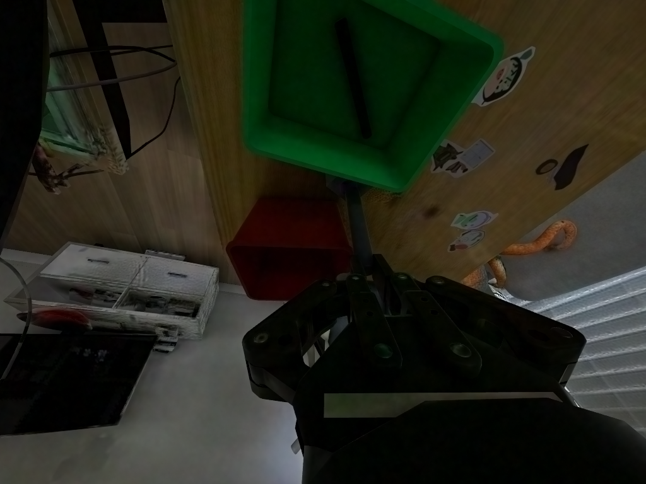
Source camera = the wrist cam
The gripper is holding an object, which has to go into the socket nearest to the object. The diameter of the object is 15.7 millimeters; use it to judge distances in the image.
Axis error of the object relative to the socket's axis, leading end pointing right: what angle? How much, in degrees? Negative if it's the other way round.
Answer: 1
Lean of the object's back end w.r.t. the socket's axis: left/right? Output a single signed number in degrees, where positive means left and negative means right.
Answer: 1
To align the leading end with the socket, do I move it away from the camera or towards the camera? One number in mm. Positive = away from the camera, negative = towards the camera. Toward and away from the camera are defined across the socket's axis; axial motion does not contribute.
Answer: -4.2
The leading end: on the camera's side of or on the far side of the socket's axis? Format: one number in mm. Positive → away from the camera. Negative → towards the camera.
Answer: 4.2
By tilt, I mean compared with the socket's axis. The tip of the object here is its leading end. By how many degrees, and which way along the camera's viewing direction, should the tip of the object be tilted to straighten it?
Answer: 2° away from the camera
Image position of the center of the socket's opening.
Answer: [348, 187]
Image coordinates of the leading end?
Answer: [351, 191]
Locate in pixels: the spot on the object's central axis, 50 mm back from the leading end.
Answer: [357, 222]
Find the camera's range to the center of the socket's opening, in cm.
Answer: 23.8 cm
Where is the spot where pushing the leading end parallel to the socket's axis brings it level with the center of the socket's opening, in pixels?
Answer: [351, 190]
